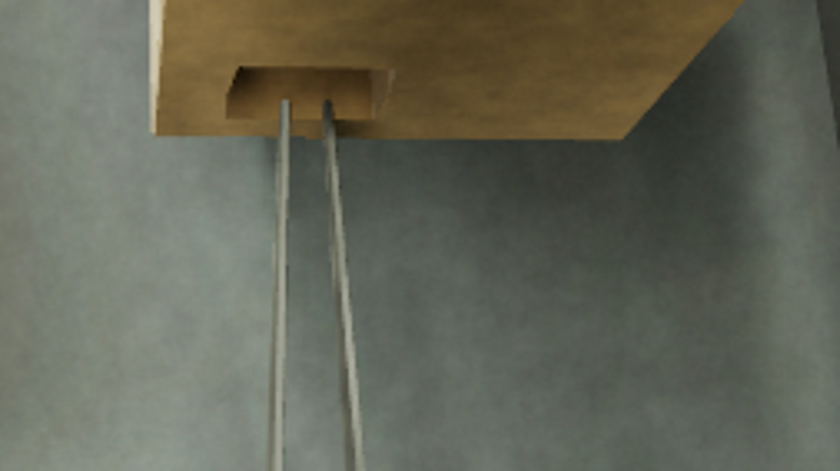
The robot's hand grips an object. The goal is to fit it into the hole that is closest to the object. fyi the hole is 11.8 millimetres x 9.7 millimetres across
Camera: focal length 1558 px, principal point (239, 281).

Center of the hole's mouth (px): (308, 94)
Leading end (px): (306, 101)
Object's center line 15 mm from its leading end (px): (310, 311)
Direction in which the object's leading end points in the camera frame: [-0.01, -0.99, 0.15]
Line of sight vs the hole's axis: 68 degrees
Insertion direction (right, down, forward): [-0.02, -0.96, 0.27]
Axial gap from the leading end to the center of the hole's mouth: 1.1 mm
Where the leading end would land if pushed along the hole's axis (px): (305, 86)
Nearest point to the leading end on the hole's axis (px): (309, 109)
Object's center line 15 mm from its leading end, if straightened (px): (313, 306)

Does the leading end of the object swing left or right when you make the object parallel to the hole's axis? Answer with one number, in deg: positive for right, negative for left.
-1

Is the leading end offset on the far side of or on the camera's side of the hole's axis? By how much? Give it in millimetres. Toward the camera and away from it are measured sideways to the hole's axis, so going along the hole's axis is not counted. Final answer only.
1.5 mm to the camera's side

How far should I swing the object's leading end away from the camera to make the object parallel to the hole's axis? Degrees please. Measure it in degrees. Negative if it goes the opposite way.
7

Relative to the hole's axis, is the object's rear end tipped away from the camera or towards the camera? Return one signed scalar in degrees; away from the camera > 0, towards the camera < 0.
7

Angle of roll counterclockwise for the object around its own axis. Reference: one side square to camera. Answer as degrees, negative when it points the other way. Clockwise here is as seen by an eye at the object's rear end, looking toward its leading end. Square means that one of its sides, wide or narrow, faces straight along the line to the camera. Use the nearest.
-8
